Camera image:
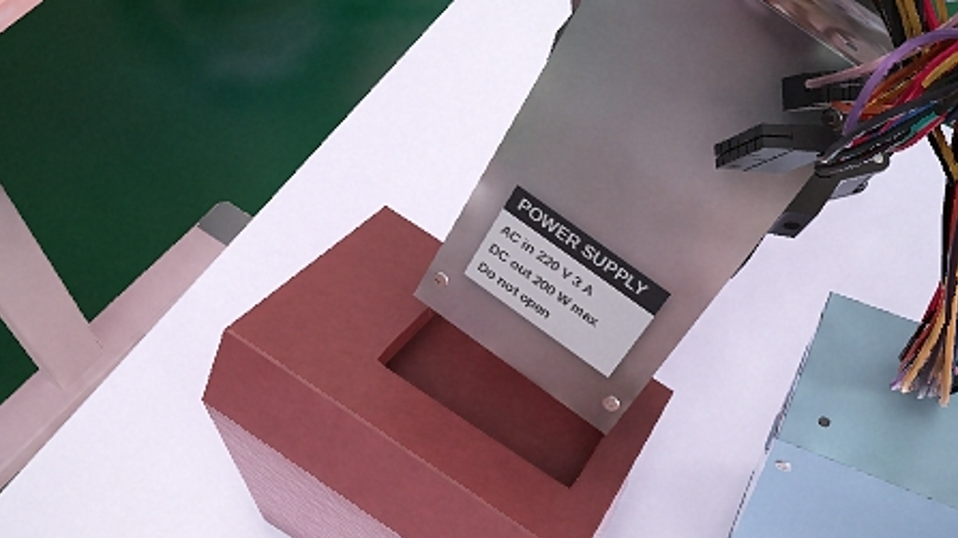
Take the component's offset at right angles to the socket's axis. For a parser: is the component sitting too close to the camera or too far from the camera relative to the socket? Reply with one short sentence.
It is too far from the camera.
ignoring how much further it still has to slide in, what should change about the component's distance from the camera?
make it closer
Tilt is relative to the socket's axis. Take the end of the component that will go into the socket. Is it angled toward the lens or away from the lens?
Toward the lens
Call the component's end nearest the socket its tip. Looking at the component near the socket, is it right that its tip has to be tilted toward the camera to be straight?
No
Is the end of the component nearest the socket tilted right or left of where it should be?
left
